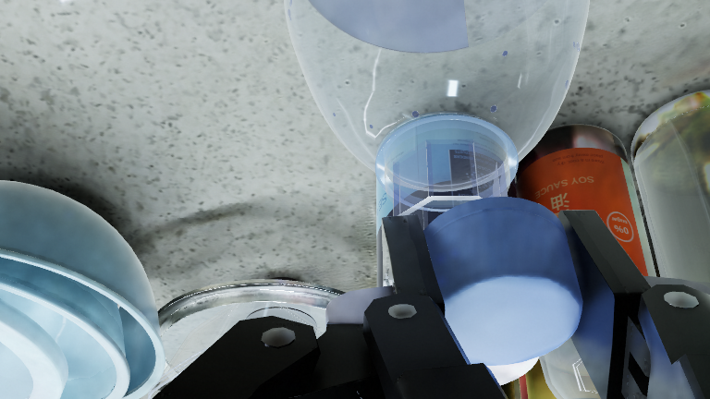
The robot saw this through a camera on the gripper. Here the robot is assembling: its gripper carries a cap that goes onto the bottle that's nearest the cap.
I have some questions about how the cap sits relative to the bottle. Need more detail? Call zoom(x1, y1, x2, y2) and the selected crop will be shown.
zoom(290, 29, 660, 399)
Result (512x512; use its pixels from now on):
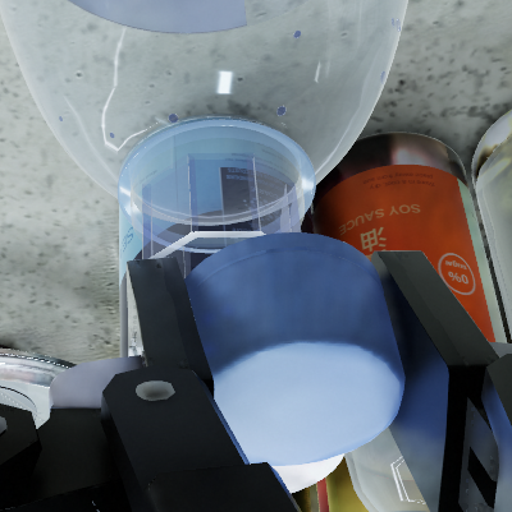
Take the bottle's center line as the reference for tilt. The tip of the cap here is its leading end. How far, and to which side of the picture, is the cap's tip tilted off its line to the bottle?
4° to the left
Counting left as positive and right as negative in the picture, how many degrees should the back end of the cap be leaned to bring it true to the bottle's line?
4°
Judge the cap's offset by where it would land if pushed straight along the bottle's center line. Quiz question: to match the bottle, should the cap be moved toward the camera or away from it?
Toward it
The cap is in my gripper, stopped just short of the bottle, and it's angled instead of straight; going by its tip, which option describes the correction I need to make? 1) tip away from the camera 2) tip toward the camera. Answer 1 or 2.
2
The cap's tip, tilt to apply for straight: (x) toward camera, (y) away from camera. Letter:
x
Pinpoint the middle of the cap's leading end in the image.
(276, 304)
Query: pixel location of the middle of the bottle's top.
(222, 280)
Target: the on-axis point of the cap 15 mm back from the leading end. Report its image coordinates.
(292, 387)
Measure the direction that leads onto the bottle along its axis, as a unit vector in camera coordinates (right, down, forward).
[0.02, -0.78, 0.62]
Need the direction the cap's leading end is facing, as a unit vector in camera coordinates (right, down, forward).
[-0.03, -0.71, 0.70]
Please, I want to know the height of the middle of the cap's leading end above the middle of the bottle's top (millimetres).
3.6 mm
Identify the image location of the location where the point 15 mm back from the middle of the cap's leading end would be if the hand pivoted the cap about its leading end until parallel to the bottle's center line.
(285, 393)
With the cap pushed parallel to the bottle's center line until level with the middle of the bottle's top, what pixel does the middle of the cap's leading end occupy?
(274, 284)
